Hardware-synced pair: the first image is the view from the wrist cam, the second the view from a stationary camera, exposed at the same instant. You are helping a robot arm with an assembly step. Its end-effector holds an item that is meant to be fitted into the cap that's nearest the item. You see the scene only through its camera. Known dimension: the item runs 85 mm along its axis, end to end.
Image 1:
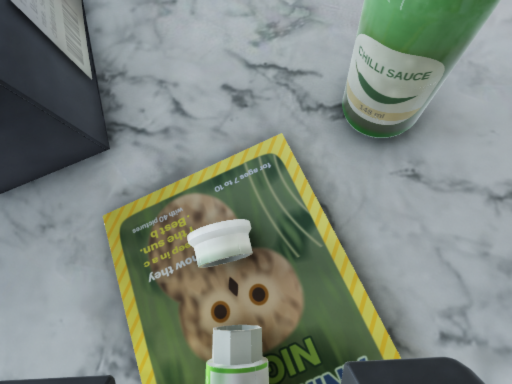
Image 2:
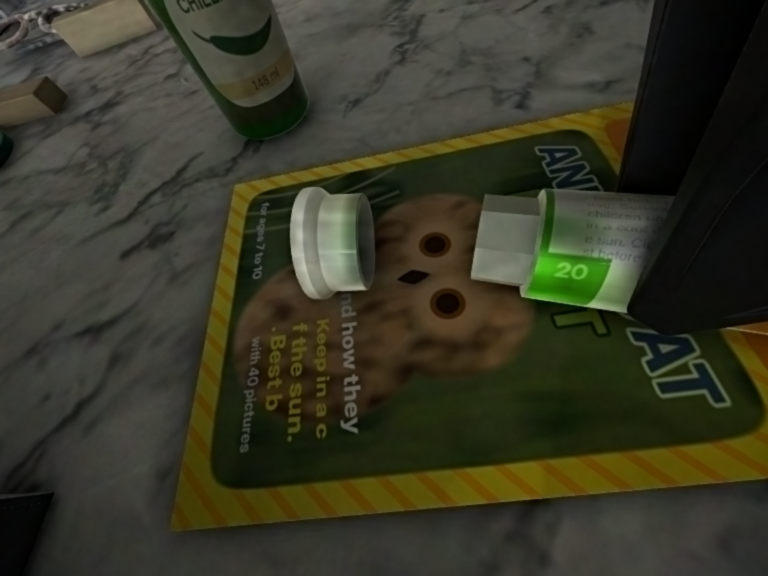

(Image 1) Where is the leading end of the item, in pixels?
(237, 327)
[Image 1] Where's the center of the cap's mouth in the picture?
(226, 260)
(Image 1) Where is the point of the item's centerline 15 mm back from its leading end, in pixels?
(237, 363)
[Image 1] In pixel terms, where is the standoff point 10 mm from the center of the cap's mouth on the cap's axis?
(230, 280)
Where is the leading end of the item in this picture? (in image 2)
(477, 238)
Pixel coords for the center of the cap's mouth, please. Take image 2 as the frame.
(367, 242)
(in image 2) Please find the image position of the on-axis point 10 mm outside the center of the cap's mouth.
(399, 241)
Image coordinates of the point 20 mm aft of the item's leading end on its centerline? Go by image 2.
(555, 247)
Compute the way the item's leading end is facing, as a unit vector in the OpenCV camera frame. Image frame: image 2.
[-0.94, -0.16, 0.29]
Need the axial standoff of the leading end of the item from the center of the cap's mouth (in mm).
32
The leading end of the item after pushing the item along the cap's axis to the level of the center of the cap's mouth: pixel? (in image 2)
(365, 243)
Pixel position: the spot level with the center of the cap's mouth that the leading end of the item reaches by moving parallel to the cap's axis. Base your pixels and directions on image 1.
(222, 261)
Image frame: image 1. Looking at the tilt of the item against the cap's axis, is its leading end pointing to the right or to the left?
Right
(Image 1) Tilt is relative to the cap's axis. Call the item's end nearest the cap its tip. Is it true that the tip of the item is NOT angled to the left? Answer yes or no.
yes
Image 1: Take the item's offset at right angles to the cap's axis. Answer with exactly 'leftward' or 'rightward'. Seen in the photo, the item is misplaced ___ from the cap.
leftward
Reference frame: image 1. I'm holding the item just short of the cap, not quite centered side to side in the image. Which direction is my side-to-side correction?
Rightward.
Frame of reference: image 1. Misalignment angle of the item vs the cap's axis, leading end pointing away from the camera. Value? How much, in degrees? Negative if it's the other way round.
0
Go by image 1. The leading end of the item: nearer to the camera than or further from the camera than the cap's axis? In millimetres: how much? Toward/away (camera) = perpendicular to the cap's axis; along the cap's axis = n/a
1 mm nearer
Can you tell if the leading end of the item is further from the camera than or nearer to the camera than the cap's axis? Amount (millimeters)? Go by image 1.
1 mm nearer
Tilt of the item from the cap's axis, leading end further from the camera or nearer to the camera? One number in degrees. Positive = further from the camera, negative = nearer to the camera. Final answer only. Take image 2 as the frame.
+10
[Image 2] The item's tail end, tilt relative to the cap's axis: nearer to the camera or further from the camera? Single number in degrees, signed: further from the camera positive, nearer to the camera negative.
-10
